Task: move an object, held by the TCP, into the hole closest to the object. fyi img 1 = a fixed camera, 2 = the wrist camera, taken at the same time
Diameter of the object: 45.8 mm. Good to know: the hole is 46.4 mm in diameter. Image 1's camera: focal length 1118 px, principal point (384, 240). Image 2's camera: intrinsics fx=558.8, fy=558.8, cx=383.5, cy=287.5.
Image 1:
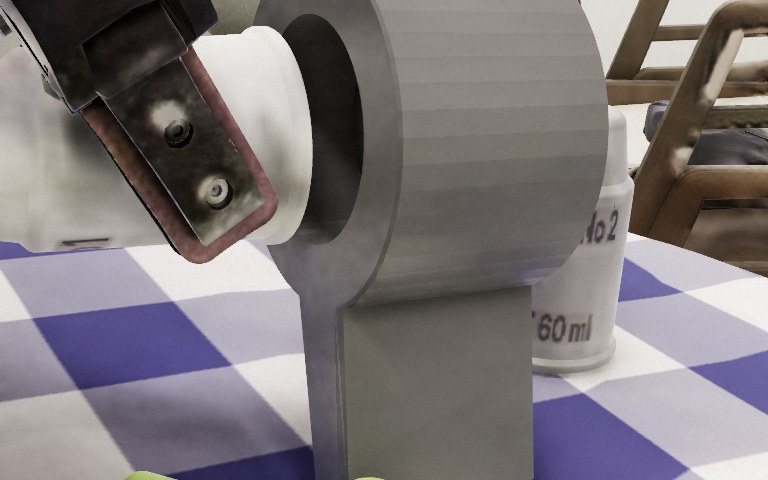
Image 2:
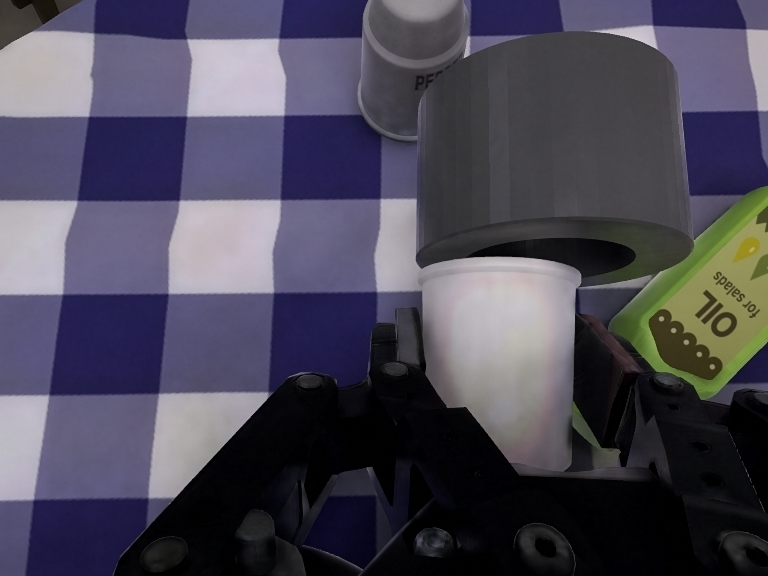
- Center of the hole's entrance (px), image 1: (309, 130)
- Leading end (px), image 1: (268, 136)
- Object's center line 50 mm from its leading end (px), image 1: (24, 151)
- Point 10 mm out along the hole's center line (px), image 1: (263, 132)
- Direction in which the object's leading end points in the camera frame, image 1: [0.88, -0.10, 0.46]
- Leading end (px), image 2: (497, 276)
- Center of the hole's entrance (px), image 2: (545, 262)
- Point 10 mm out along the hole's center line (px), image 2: (547, 297)
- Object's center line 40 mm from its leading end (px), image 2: (495, 418)
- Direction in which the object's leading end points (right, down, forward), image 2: [0.05, -0.98, 0.19]
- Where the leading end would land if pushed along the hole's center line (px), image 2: (496, 265)
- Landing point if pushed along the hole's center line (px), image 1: (282, 135)
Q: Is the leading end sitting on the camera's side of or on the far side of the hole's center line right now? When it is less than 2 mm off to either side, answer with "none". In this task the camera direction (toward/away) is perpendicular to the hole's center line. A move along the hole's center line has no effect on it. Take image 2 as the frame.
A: none
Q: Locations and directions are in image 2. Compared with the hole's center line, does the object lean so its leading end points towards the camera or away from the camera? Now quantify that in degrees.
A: Towards, 1°
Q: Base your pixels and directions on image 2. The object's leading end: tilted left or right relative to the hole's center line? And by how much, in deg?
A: Right, 1°
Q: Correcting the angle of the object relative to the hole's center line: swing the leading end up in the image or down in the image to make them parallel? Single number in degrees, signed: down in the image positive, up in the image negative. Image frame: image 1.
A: +1
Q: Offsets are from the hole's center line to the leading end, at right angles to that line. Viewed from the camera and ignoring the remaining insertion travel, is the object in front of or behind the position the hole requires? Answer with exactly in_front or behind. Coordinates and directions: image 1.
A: behind
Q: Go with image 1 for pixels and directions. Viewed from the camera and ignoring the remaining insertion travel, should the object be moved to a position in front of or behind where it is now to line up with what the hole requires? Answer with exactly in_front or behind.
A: in_front
